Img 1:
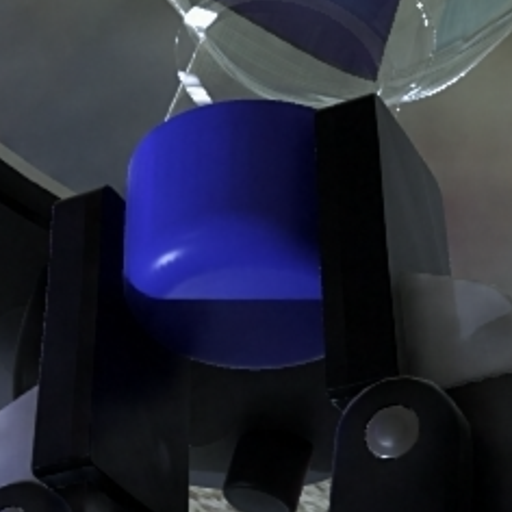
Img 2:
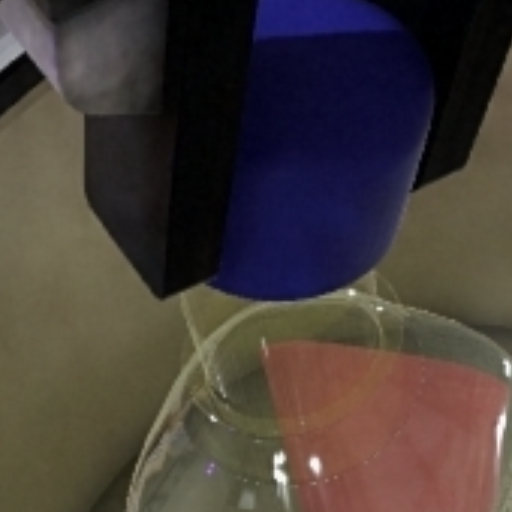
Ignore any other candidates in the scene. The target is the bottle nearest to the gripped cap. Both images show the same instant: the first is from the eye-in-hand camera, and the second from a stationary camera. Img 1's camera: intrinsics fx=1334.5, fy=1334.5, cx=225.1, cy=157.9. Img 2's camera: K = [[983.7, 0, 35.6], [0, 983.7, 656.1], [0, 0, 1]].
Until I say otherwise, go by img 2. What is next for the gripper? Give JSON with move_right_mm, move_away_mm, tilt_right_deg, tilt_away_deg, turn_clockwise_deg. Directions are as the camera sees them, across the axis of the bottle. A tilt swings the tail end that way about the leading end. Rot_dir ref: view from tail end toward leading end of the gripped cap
{"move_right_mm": -2.0, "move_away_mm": -3.8, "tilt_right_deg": -16, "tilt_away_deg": 3, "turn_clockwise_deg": 0}
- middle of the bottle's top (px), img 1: (256, 153)
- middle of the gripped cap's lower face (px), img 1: (254, 178)
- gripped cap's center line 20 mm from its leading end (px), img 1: (254, 317)
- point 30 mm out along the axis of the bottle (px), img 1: (184, 344)
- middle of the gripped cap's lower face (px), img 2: (275, 207)
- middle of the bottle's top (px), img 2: (272, 272)
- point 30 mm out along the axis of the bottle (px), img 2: (229, 77)
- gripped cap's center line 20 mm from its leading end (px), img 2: (300, 64)
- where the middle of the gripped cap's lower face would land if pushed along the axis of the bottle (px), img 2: (283, 247)
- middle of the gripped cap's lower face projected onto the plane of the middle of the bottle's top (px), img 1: (269, 136)
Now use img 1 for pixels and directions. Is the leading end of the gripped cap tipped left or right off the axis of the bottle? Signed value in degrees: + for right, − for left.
-16
